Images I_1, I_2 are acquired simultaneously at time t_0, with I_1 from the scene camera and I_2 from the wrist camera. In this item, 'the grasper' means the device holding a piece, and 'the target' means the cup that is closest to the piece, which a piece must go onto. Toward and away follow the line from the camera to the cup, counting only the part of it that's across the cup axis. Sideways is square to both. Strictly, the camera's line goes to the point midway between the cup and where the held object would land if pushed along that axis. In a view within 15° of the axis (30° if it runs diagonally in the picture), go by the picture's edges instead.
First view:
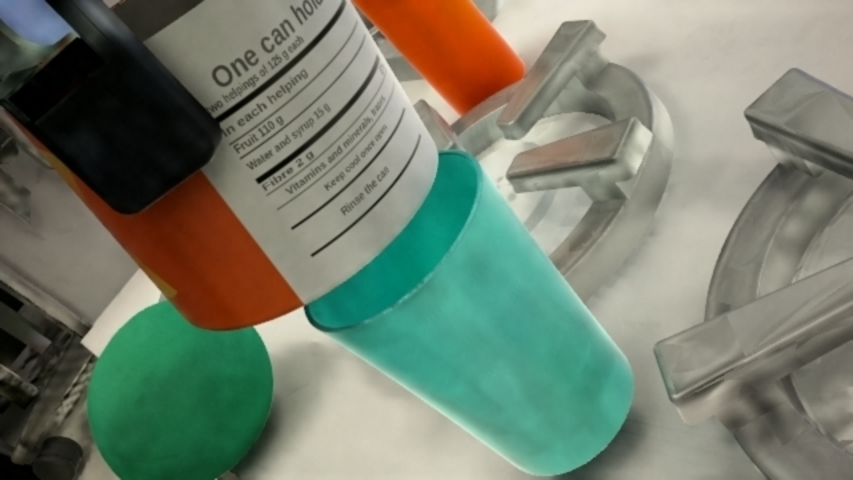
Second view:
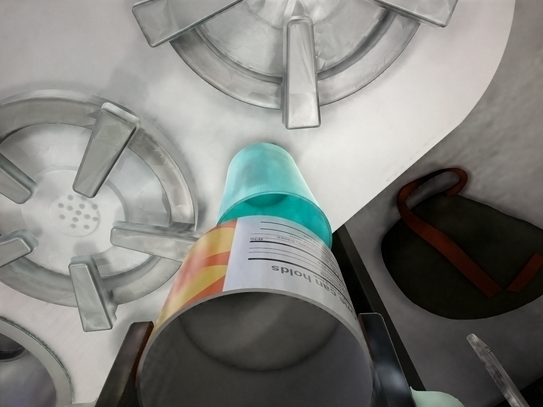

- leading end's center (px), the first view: x=308, y=224
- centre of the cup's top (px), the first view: x=387, y=235
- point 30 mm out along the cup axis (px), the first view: x=287, y=139
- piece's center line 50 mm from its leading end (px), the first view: x=166, y=27
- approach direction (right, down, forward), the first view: [0.63, 0.62, 0.47]
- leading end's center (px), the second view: x=260, y=291
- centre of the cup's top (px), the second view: x=272, y=245
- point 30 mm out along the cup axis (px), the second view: x=280, y=295
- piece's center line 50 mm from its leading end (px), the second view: x=257, y=381
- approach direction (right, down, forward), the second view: [-0.08, -0.47, 0.88]
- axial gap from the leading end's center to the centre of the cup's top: 10 mm
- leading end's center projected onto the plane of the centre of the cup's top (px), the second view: x=259, y=275
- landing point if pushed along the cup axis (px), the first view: x=338, y=251

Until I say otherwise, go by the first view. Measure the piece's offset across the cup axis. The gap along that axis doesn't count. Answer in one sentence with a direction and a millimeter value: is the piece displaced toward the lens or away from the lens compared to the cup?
It is displaced 12 mm away from the lens.

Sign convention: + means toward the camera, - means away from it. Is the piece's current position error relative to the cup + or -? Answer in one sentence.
The error is -.

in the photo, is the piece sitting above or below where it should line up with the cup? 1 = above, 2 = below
2

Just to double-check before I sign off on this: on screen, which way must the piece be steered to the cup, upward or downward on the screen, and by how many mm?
Upward, 10 mm

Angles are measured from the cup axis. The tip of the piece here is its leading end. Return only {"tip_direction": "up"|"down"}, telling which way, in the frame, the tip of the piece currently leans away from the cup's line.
{"tip_direction": "down"}

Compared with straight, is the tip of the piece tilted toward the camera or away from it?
The tip is tilted 2° away from the camera.

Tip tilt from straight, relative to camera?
2° away from the camera.

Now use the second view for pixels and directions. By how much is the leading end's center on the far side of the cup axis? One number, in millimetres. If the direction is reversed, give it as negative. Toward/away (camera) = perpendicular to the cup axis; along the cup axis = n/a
14
